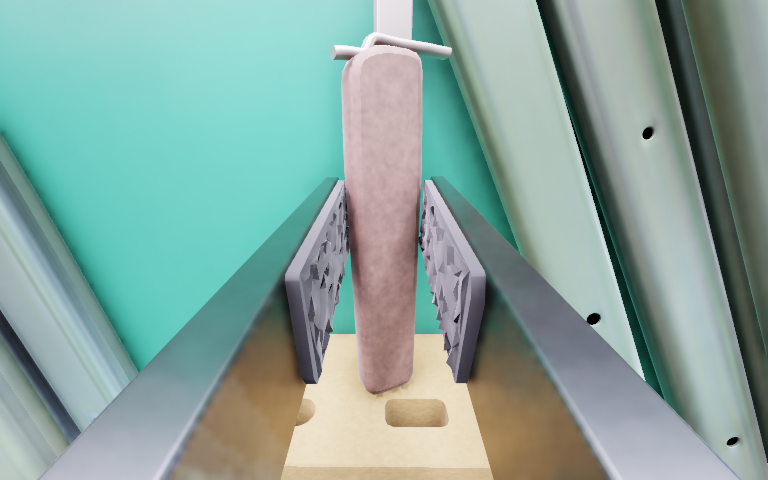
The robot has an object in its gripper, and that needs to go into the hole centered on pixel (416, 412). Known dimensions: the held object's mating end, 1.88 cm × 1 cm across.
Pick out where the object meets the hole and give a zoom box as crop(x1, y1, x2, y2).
crop(270, 180, 540, 450)
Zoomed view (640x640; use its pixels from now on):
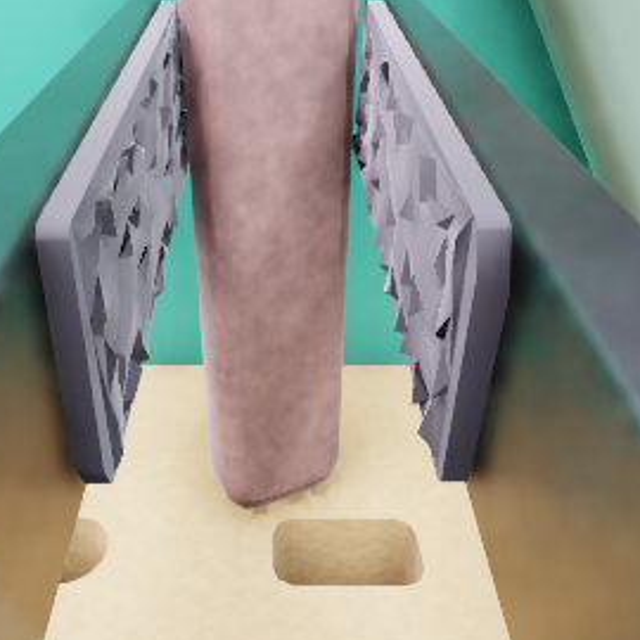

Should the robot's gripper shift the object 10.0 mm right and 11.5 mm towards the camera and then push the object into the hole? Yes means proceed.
No. Roll the object 26° clockwise, as seen from its back end. Then make that move, and push it straight in.

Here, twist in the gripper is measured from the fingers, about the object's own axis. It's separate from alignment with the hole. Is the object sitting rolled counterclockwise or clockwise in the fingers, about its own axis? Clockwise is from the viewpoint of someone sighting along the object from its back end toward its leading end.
counterclockwise

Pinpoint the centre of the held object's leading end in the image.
[275, 481]

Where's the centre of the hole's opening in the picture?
[346, 550]

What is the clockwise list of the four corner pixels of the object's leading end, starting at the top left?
[215, 477], [306, 447], [335, 486], [239, 521]

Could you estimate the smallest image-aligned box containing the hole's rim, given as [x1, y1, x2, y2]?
[272, 518, 423, 586]

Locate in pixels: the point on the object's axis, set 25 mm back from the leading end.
[274, 331]

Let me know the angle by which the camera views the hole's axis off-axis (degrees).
45

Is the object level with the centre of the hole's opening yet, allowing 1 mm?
yes

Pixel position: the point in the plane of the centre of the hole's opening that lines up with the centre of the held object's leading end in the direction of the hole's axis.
[275, 483]
